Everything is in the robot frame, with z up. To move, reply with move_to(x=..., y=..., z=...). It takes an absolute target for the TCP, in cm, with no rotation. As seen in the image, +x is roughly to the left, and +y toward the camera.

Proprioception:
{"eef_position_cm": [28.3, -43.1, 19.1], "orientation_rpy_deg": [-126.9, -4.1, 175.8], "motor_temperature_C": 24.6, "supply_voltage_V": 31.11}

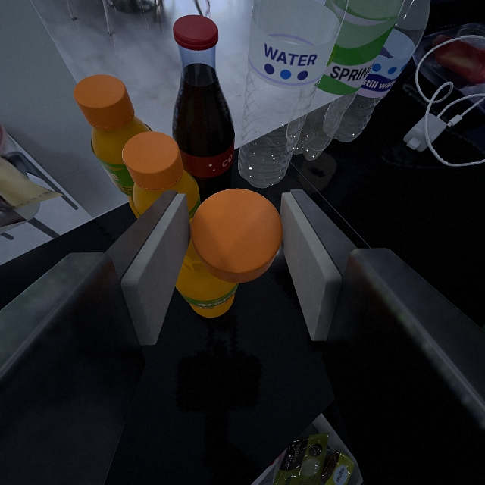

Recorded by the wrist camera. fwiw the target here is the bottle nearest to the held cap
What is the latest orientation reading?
[-126.9, -4.1, 175.8]
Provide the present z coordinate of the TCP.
19.1 cm
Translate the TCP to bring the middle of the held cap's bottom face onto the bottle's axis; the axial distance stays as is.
move_to(x=29.8, y=-44.3, z=19.1)
